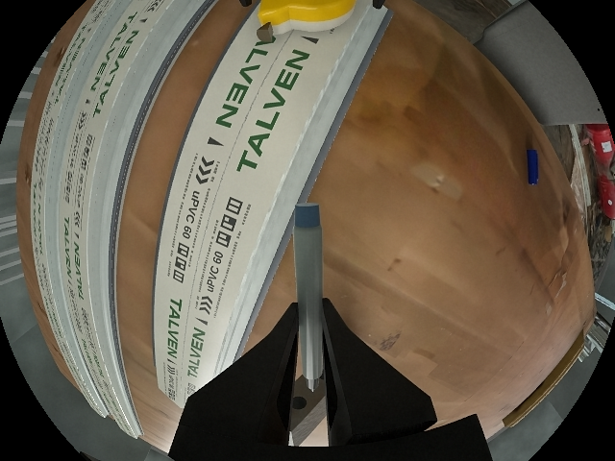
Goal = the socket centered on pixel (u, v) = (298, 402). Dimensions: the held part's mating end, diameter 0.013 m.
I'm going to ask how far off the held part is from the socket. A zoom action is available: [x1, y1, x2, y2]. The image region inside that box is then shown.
[250, 330, 370, 450]
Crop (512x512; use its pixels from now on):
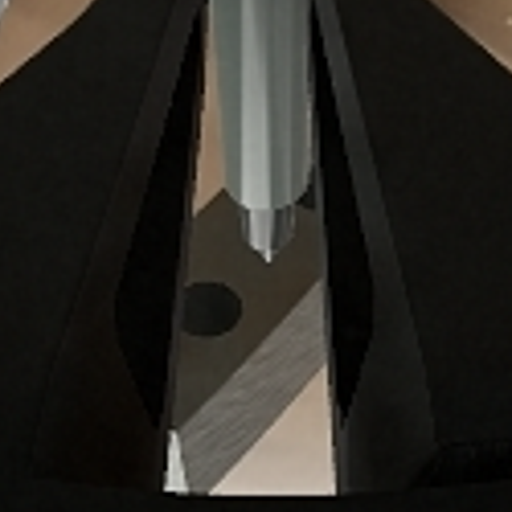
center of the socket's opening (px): [206, 309]
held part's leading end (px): [268, 257]
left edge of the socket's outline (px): [170, 309]
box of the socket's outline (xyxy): [170, 281, 243, 338]
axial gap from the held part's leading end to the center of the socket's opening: 36.6 mm
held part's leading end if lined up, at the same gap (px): [198, 213]
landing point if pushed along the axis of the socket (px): [267, 348]
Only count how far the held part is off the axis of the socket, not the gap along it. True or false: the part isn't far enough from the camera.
True
